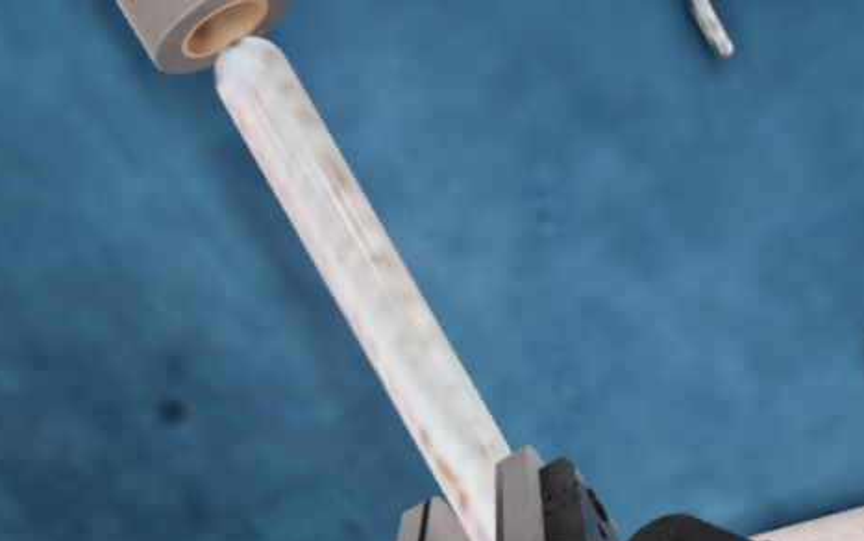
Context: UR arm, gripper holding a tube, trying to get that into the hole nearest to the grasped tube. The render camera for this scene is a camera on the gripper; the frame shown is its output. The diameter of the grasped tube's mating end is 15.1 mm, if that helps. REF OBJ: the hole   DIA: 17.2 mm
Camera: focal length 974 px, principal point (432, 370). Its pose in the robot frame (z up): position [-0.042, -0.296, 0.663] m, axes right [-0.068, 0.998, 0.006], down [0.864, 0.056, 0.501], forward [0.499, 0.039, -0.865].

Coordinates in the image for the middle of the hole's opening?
(225, 28)
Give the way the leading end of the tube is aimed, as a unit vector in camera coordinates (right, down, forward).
[-0.49, -0.87, 0.06]
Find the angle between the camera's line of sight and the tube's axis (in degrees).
65 degrees
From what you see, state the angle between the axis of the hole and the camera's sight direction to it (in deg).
69 degrees
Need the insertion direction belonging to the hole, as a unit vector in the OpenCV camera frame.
[-0.52, -0.86, -0.02]
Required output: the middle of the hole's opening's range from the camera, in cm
21.3 cm
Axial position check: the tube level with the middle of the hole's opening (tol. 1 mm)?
No
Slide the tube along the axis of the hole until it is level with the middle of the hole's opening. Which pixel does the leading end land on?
(222, 23)
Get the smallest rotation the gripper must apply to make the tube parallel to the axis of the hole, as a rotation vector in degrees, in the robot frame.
[-3, 4, 0]
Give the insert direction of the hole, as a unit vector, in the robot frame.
[-0.71, -0.56, -0.42]
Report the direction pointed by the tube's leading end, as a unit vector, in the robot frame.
[-0.69, -0.54, -0.49]
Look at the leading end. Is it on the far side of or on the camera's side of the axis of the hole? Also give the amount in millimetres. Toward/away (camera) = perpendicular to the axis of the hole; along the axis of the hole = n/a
Camera's side, 3 mm
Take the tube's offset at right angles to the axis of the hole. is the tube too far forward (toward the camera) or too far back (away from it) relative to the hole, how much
too far forward, 3 mm
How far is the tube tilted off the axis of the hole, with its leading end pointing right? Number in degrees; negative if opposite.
1
